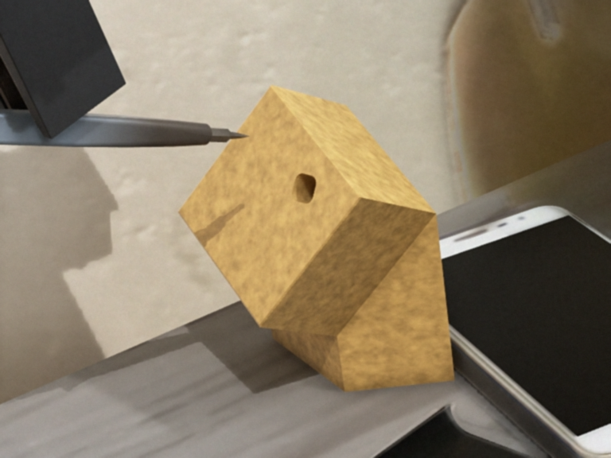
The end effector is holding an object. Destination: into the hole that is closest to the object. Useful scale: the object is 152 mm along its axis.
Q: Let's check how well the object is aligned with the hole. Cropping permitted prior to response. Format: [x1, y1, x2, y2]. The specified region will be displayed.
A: [160, 70, 380, 290]
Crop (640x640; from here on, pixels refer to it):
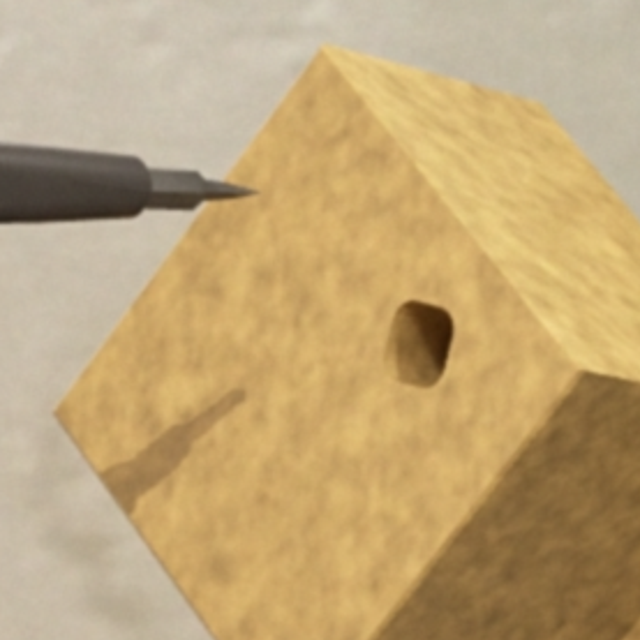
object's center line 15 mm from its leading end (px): [130, 186]
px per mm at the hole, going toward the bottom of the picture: 9.8
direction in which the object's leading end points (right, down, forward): [0.76, 0.00, 0.64]
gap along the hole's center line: 28.1 mm
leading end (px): [253, 191]
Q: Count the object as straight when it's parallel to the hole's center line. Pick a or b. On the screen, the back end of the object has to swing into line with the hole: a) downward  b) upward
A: b
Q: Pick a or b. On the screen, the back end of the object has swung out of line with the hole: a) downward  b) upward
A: a
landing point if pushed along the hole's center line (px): [437, 235]
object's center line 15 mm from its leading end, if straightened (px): [148, 166]
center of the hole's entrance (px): [418, 344]
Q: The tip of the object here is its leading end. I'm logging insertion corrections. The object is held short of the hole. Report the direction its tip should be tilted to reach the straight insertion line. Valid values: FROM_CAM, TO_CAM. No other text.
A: FROM_CAM
